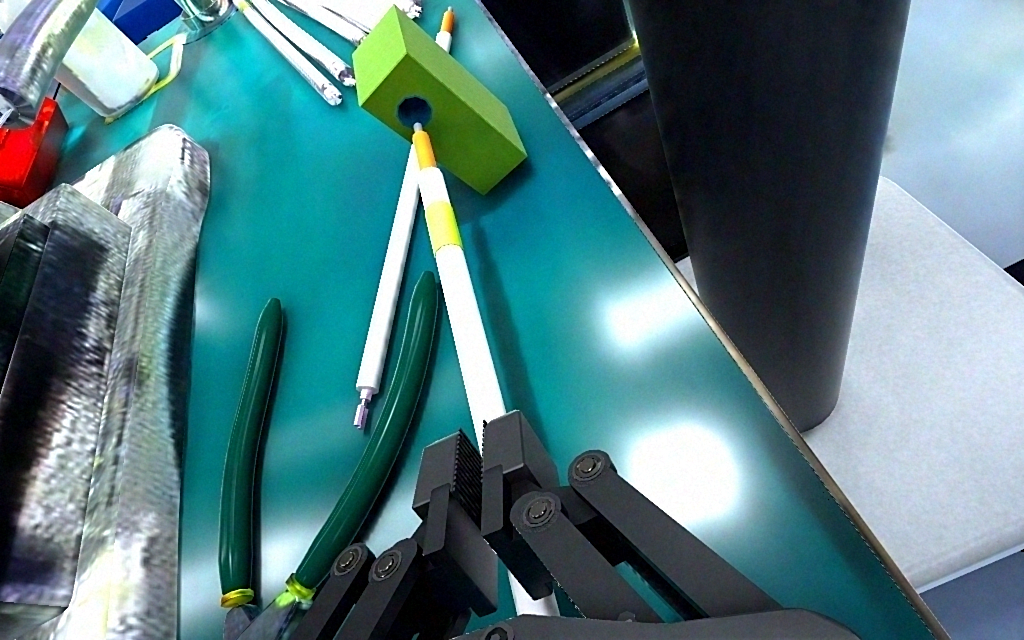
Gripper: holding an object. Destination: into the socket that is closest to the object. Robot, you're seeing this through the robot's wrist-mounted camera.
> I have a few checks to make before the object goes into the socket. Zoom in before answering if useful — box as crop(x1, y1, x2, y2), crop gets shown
crop(360, 80, 460, 180)
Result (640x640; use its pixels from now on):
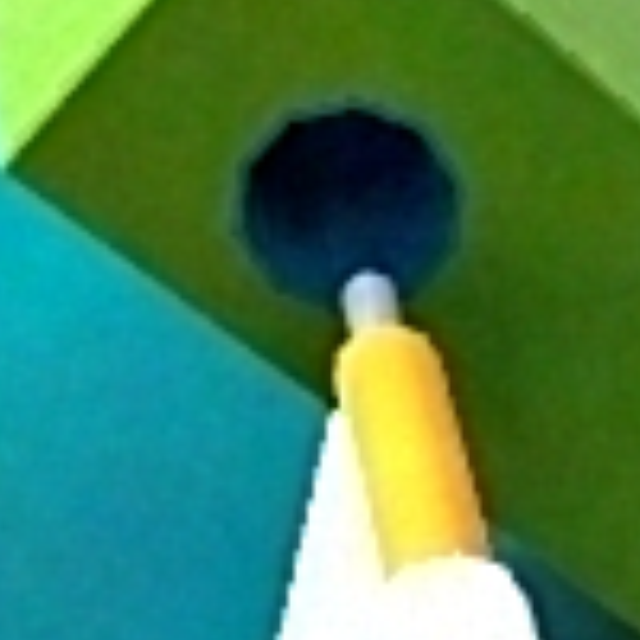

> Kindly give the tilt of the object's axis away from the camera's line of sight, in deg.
36°

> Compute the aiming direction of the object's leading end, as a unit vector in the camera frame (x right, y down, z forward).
[-0.24, -0.81, 0.54]

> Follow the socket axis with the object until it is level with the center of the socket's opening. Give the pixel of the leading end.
(363, 274)

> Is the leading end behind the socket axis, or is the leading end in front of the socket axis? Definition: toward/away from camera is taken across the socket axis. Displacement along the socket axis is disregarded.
behind

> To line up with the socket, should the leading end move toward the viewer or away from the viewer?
toward

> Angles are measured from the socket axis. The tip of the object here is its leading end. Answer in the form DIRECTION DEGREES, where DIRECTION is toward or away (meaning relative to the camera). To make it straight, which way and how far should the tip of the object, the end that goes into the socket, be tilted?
away 4

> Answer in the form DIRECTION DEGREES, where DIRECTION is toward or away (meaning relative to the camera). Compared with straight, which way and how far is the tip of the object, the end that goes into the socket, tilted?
toward 4

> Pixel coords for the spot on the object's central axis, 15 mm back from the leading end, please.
(414, 478)

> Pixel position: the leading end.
(367, 290)

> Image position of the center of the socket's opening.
(349, 208)

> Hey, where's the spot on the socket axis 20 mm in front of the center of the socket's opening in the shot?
(404, 437)
